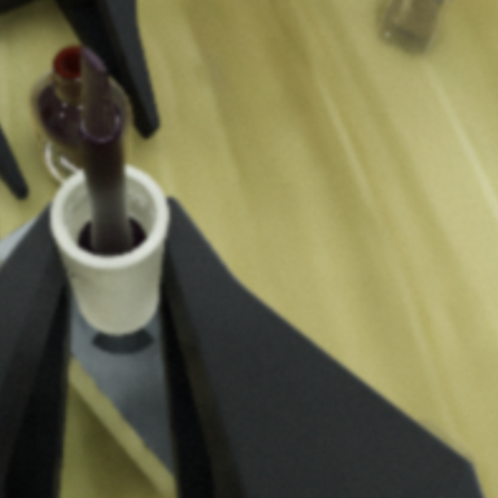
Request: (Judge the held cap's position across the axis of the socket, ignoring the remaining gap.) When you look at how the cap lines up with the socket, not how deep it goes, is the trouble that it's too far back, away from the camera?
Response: Yes
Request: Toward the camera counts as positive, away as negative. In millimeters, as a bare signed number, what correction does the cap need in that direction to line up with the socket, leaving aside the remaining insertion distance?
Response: 1.8
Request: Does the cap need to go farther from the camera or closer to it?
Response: Closer to the camera, by 1.8 mm.
